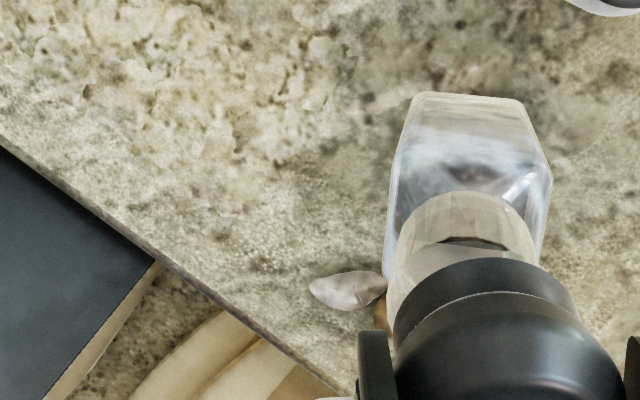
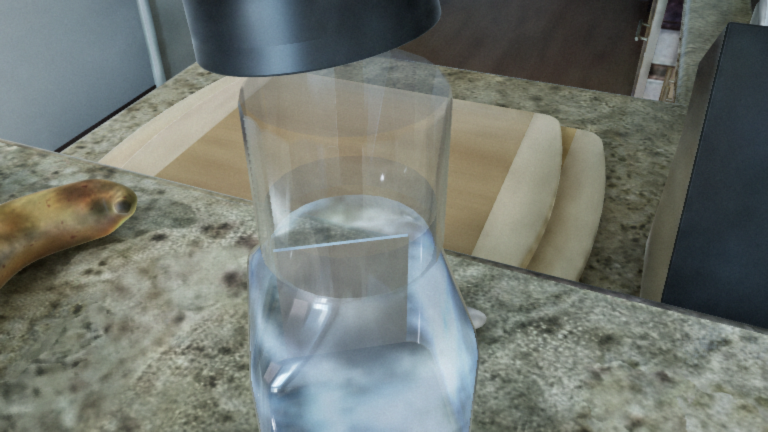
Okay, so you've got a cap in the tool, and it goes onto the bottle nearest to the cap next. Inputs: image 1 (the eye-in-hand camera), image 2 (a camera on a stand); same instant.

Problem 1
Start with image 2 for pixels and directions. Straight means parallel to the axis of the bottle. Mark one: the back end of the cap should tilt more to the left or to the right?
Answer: right
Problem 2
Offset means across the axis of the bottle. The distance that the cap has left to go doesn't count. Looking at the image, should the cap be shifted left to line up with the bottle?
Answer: No
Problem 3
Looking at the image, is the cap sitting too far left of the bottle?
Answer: Yes
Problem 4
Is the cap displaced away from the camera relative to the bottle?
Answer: No
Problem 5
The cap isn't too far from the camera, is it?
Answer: No, it isn't.
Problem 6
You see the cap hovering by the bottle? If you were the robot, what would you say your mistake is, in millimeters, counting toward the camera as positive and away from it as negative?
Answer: +1.0 mm
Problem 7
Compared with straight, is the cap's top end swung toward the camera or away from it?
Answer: The top end is swung away from the camera.
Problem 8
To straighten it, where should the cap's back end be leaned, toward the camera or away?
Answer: It should be leaned toward the camera.
